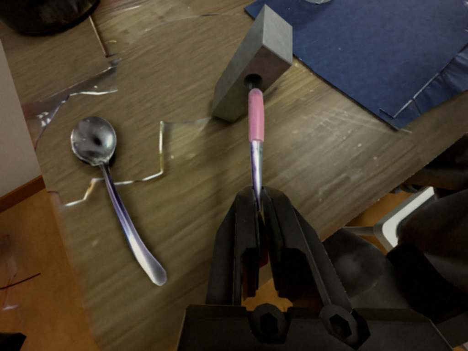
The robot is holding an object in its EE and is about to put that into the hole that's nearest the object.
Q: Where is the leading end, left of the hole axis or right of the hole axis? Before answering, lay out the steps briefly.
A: Leading end at (255, 90), hole at (253, 81)
Gap along the axis ≈ 4.5 mm
Pushed straight in, it lands at (255, 86)
Its miss has a component of 2.9 px right
Scale that way ≈ 1.35 px/mm
Offset = 2.9 / 1.35 = 2.1 mm
Answer: right
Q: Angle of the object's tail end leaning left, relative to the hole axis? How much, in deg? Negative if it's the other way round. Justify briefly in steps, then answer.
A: Leading end at (255, 90)
50 mm back along its center line: (256, 151)
If it were straight, that would be at (251, 151)
The difference has a component of 5.0 px right
At about 1.52 px/mm, that's 5.0 / 1.52 = 3.3 mm
Its tail end leans asin(3.3 / 50) = 4° that way, so its leading end points left
Answer: -4
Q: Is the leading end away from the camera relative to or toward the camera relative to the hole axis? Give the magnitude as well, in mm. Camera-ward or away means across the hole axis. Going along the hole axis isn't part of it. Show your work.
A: Leading end at (255, 90), hole at (253, 81)
Gap along the axis ≈ 4.5 mm
Pushed straight in, it lands at (255, 86)
Its miss has a component of 4.2 px away from the camera
Scale that way ≈ 1.08 px/mm
Offset = 4.2 / 1.08 = 3.9 mm
Answer: away, 3.9 mm
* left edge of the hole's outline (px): (243, 81)
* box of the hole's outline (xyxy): [243, 73, 262, 89]
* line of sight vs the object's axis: 46°
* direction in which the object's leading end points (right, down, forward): [0.03, -0.95, 0.30]
